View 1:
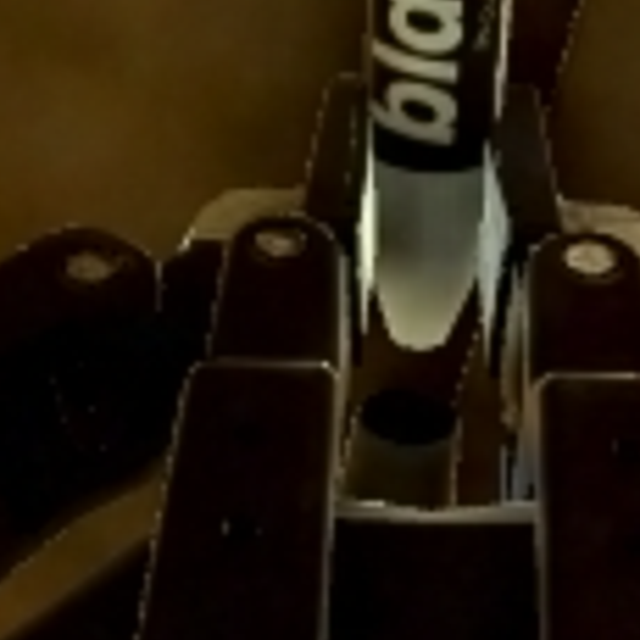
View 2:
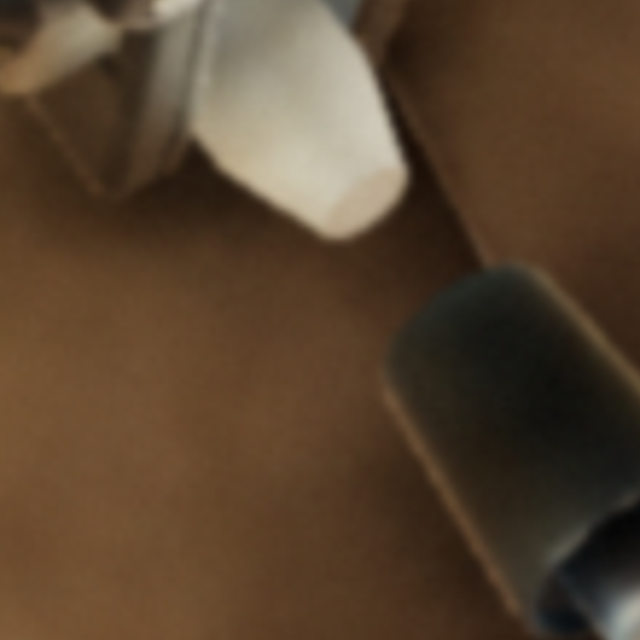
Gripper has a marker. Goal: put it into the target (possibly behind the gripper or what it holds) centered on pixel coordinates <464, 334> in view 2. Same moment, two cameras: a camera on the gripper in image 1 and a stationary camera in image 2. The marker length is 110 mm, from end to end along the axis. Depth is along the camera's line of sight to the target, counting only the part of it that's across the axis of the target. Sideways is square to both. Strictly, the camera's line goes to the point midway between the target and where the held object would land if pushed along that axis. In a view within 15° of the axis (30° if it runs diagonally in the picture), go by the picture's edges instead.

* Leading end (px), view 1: (418, 333)
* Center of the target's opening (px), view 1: (407, 418)
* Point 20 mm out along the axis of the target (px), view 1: (424, 296)
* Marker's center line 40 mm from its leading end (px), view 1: (435, 61)
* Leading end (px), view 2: (365, 202)
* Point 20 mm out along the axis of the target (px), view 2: (329, 154)
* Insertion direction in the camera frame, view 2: [0.52, 0.75, -0.42]
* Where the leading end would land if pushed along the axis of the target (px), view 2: (463, 333)
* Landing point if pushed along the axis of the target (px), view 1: (406, 418)

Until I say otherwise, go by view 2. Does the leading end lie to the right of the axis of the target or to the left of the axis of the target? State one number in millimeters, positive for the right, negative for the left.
0

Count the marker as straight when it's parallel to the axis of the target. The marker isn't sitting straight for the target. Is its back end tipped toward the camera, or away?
Toward

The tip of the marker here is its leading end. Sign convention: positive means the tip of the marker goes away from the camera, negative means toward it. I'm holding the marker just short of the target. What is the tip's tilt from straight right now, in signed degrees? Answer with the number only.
6
